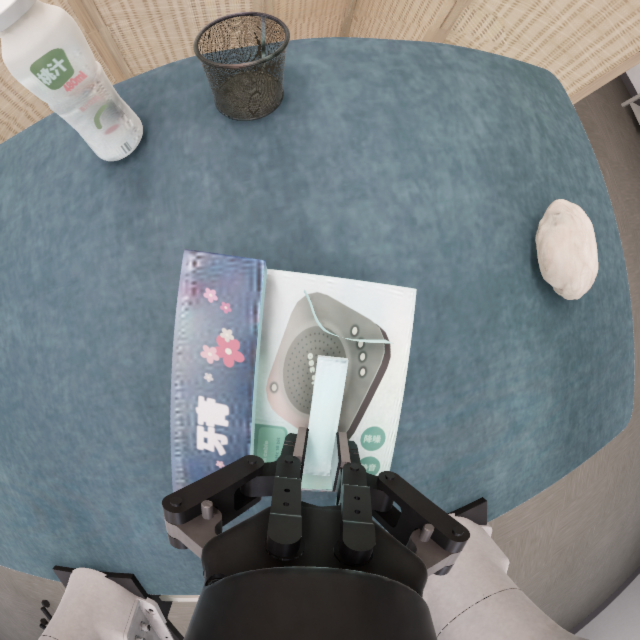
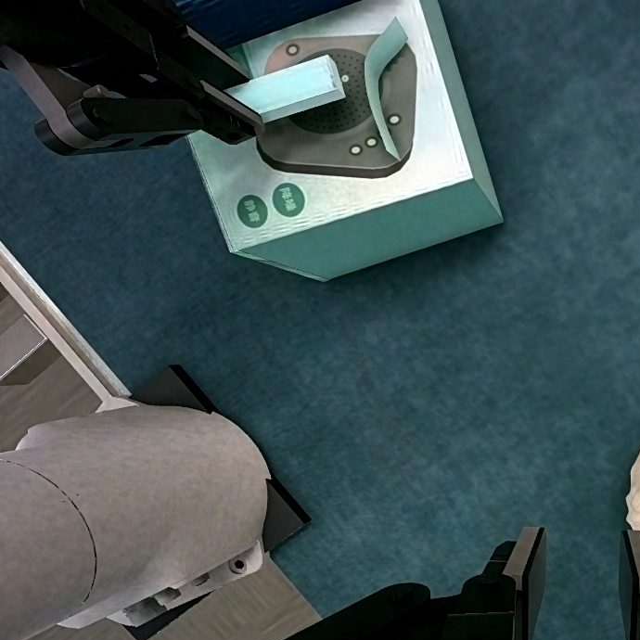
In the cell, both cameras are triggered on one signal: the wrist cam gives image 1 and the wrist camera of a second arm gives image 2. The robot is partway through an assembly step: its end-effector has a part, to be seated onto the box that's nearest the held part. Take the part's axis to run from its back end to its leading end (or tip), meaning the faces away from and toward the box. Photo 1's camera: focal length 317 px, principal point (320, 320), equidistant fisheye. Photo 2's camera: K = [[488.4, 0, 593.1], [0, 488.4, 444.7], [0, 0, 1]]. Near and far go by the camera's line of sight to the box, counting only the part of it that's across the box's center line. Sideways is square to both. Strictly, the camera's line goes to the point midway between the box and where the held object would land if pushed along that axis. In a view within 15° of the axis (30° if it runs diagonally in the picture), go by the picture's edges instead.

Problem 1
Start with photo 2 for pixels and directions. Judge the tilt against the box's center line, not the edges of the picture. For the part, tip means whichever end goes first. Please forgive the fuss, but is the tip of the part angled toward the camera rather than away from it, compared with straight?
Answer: Yes

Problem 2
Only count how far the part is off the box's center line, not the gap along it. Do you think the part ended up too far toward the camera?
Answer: No

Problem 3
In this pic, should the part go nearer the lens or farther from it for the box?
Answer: Nearer

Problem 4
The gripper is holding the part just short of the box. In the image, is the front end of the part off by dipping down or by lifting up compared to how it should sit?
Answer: down

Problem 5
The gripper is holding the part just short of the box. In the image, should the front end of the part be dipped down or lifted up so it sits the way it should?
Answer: up
